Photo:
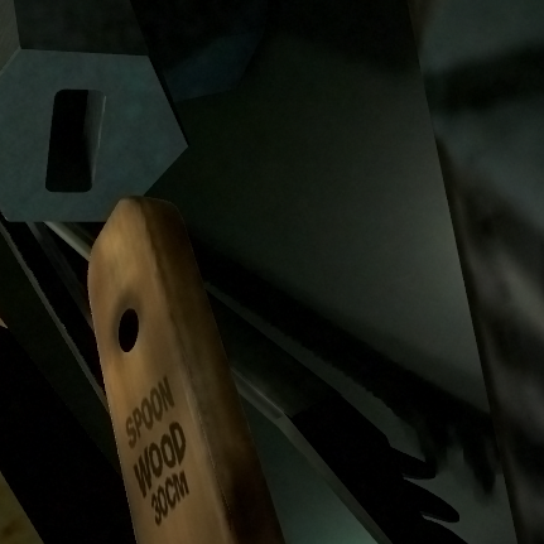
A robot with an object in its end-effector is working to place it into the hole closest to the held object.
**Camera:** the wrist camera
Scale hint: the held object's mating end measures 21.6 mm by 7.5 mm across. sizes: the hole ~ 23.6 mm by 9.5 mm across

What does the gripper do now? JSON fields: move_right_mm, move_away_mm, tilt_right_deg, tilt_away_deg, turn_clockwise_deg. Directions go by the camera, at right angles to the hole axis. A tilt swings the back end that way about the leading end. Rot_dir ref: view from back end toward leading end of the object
{"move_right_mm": -5.5, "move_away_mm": 4.9, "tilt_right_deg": 0, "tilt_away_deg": -7, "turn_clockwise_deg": -15}

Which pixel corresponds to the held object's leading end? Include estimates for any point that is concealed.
(124, 220)

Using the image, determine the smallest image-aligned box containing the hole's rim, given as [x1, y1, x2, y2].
[44, 88, 107, 192]

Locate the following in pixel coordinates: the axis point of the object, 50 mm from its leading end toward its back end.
(200, 525)

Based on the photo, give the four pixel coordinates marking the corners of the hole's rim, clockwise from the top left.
(54, 88), (107, 90), (92, 192), (44, 192)

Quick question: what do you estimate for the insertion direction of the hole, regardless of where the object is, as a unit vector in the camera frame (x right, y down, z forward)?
[-0.21, -0.63, 0.74]

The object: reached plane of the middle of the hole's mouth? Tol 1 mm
No

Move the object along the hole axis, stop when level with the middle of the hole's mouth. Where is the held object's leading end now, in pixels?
(98, 116)

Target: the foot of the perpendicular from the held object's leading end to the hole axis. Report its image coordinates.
(96, 249)
